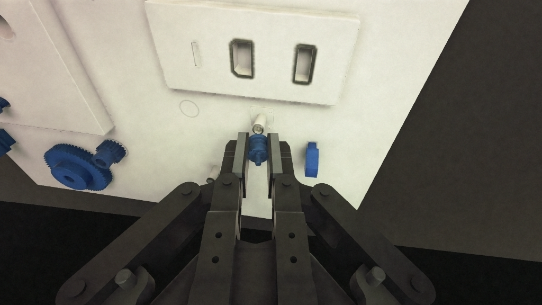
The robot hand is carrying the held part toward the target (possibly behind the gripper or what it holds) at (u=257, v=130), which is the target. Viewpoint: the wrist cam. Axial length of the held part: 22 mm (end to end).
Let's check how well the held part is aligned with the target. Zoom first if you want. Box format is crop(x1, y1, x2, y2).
crop(210, 80, 310, 180)
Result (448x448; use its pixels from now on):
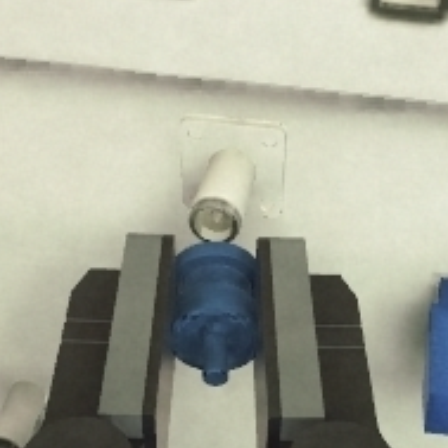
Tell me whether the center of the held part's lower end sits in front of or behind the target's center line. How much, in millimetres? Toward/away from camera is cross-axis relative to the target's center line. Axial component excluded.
behind, 3 mm
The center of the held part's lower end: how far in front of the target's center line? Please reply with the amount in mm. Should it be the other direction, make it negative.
-3
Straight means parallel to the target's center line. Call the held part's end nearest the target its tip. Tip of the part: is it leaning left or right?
Left.
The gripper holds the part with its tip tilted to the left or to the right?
The tip is tilted to the left.
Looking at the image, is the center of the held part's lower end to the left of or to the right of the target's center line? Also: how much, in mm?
right, 2 mm
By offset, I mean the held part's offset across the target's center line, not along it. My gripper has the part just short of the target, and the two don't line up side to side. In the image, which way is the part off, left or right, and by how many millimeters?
Right, 2 mm
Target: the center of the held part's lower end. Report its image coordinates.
(215, 272)
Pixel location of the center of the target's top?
(213, 224)
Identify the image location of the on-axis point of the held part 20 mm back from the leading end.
(214, 369)
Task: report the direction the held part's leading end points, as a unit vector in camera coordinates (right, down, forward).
[-0.03, -0.72, 0.70]
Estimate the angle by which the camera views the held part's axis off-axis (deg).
43 degrees
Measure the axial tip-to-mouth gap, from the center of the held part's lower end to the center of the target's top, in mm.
7 mm
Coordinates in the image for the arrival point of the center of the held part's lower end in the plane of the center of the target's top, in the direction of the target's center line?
(223, 243)
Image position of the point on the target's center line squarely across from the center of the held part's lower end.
(205, 253)
